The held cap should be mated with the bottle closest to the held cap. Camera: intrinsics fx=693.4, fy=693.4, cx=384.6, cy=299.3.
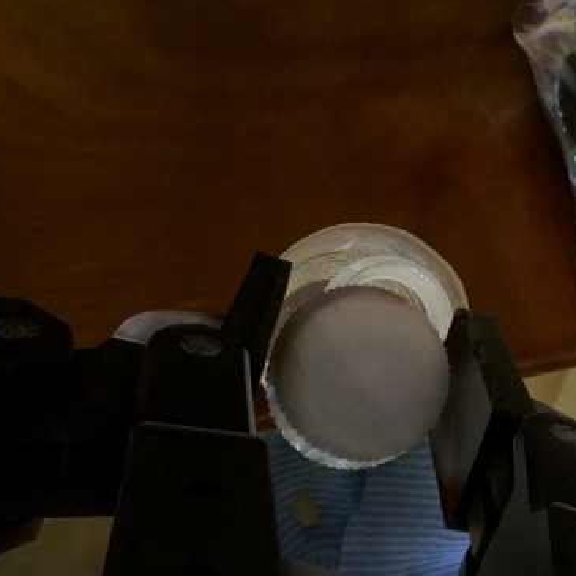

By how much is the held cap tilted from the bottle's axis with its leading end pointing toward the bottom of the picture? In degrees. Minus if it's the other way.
11

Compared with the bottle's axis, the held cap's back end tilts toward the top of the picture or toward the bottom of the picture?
Up

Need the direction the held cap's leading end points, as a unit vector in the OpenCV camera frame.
[-0.19, 0.28, 0.94]

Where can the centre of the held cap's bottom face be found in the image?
[350, 384]

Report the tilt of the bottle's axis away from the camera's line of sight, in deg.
11

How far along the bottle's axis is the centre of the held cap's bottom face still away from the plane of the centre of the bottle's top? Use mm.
Hard to tell from nearly end-on: roughly 6 to 22 mm. A side view would help.

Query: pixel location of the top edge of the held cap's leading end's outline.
[348, 304]

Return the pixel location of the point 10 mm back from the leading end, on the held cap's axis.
[358, 374]

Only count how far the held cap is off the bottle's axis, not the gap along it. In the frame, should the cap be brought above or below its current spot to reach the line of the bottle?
Above

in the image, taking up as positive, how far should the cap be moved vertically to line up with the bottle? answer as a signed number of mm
+13.1 mm

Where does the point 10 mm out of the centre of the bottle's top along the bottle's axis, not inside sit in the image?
[405, 316]

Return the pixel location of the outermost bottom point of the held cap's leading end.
[352, 470]

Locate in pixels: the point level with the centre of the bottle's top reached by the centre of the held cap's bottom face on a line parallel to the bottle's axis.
[340, 382]

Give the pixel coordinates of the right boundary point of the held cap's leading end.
[431, 384]
